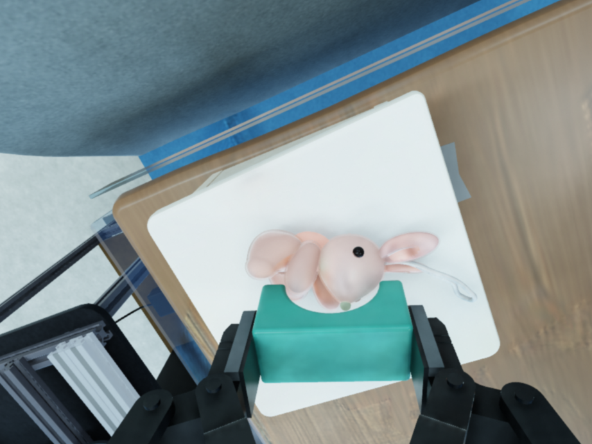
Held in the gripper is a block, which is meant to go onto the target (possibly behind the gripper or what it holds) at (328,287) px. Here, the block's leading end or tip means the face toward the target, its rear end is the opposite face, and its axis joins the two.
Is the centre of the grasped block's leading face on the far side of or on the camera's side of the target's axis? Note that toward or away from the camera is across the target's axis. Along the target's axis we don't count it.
camera's side

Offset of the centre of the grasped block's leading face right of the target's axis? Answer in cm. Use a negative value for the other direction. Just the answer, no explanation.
0.21

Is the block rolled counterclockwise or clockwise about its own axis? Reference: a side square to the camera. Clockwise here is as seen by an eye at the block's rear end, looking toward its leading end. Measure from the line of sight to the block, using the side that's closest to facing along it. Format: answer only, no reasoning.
counterclockwise

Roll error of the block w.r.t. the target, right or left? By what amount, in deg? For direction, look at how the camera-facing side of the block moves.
19° right

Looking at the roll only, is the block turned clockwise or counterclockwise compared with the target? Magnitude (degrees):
19° clockwise

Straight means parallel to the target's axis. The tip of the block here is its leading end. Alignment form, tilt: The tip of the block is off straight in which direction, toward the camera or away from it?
The tip is off straight by 7° toward the camera.

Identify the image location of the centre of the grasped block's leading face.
[332, 306]

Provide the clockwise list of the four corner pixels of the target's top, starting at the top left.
[134, 213], [422, 90], [504, 354], [264, 421]

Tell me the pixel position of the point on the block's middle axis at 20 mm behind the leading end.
[333, 339]

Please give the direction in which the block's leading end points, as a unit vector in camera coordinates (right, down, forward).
[0.04, -0.50, 0.87]

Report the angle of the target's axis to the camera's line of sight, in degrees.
31

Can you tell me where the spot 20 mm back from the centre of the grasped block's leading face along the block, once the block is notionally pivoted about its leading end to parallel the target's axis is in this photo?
[332, 334]

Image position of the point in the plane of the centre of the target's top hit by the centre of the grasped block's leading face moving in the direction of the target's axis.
[332, 272]

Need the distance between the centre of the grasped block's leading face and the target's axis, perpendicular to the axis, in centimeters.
0.93
